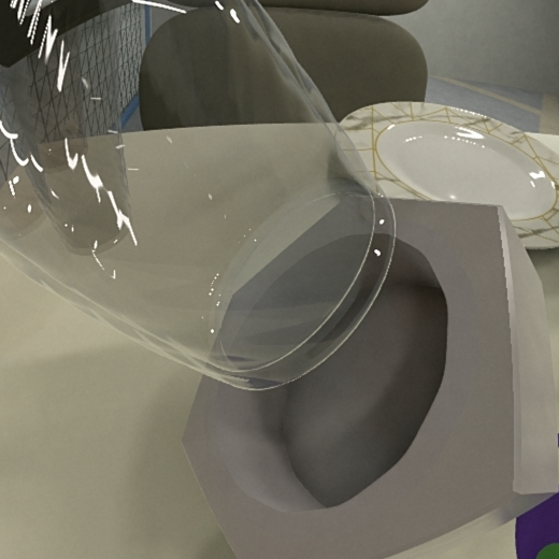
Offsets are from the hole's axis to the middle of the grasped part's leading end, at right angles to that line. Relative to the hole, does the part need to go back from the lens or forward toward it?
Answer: Forward toward the lens, 11.9 mm.
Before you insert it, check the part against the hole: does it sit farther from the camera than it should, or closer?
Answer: Farther
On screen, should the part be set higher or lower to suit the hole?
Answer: lower
